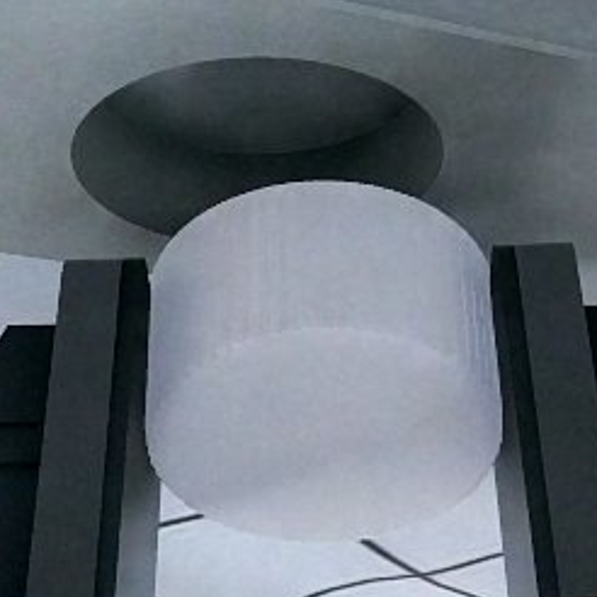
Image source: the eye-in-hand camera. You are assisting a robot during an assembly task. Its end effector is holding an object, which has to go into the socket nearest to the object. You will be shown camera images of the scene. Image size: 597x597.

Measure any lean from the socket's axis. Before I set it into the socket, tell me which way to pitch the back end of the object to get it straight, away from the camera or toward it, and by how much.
Away from the camera by 15°
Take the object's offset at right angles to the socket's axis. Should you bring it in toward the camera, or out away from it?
In toward the camera
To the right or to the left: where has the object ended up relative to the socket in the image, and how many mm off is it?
To the right, 5.4 mm
